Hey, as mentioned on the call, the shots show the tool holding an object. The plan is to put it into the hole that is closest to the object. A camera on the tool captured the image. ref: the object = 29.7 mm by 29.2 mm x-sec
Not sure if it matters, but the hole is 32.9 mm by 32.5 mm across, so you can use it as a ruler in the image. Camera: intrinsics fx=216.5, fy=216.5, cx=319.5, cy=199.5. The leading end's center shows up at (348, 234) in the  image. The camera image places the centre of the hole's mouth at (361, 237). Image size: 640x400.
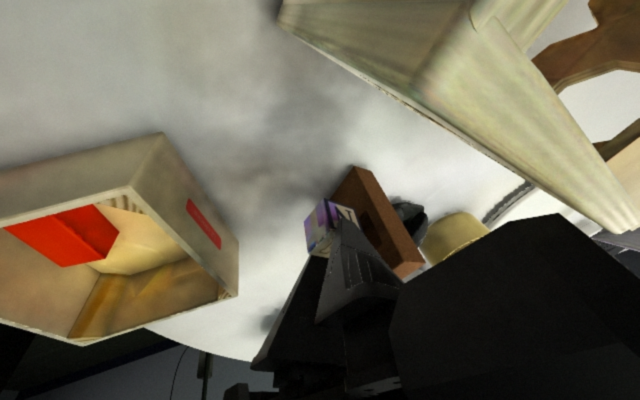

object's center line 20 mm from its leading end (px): (327, 228)
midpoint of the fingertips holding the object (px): (333, 232)
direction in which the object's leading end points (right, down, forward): [0.84, 0.28, 0.47]
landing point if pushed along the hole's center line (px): (364, 236)
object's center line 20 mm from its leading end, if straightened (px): (326, 231)

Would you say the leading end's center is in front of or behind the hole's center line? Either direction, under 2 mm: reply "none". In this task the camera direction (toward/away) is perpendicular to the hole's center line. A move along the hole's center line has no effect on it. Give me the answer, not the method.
in front

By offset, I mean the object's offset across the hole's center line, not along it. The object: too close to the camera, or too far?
Too close

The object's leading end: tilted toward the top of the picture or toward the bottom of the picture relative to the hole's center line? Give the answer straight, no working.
down

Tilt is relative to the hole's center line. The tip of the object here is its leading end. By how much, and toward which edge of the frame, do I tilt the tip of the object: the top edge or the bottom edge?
6° toward the top edge
